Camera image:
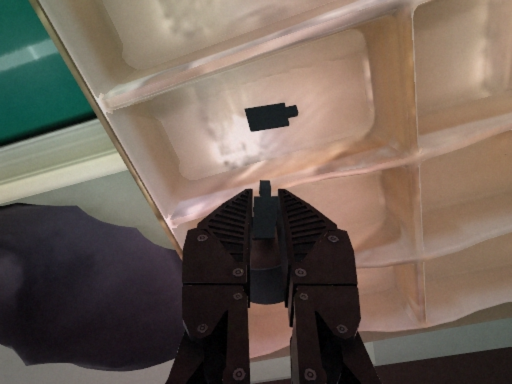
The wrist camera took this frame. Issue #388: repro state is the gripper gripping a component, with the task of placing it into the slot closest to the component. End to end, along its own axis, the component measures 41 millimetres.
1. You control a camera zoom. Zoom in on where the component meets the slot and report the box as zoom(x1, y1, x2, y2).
zoom(190, 150, 290, 250)
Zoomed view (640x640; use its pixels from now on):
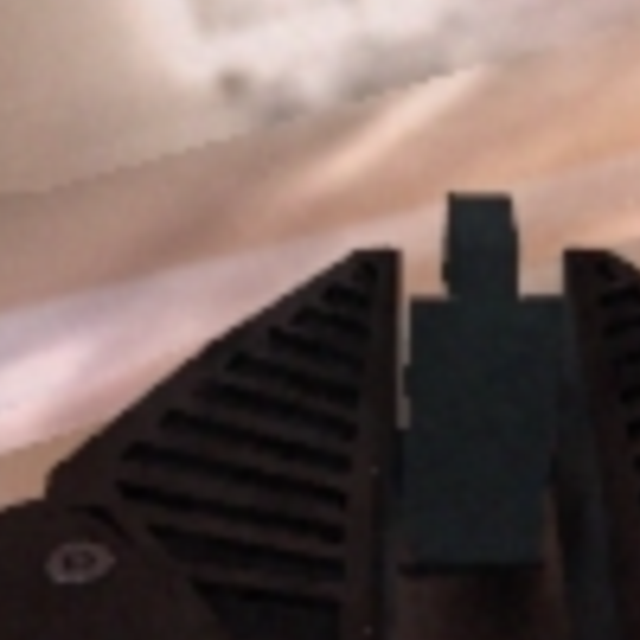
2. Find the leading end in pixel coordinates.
[471, 564]
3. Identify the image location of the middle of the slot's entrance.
[471, 567]
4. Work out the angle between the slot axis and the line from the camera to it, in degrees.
51
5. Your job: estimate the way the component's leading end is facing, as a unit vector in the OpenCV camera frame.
[-0.02, 0.85, 0.52]
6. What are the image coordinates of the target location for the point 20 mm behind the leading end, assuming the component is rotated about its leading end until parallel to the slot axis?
[442, 399]
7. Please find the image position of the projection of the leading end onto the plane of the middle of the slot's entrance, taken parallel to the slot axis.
[472, 566]
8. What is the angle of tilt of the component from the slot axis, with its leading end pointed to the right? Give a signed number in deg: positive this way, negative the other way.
-10
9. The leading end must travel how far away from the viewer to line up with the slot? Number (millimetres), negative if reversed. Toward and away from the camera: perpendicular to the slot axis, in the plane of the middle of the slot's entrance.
0
